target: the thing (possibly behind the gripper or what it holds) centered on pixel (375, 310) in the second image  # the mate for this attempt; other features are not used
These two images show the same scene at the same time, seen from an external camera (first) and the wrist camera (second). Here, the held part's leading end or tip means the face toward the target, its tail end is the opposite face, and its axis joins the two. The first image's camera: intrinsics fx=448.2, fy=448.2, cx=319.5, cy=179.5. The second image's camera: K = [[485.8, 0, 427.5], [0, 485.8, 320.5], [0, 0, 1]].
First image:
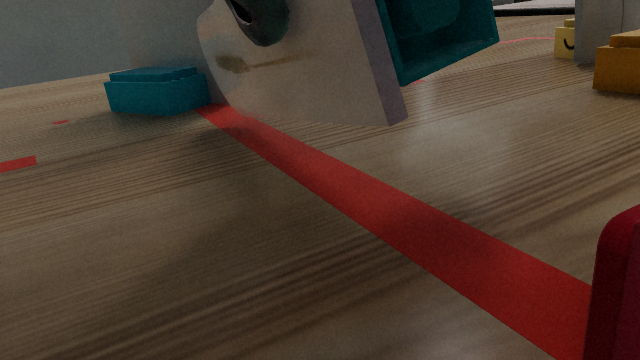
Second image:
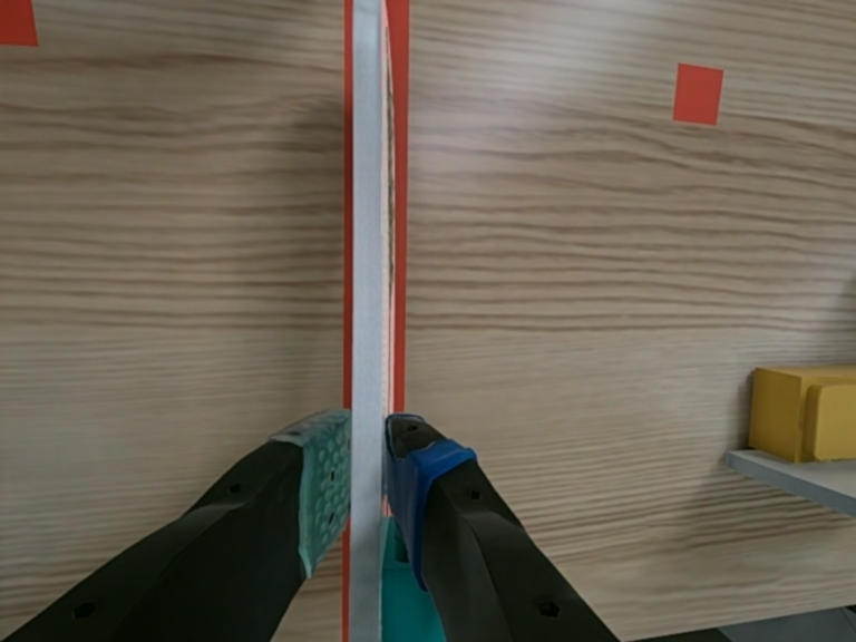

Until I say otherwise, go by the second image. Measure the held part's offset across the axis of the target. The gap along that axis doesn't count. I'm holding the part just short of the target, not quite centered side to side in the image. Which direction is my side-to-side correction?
Leftward.
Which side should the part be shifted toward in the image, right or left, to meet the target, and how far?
Left, 1.1 mm
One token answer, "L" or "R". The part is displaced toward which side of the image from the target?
R
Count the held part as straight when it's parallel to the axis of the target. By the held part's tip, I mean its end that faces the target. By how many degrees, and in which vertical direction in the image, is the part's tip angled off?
8° down
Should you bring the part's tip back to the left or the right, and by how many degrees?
The left, 10°
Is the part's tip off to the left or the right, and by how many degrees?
The right, 10°
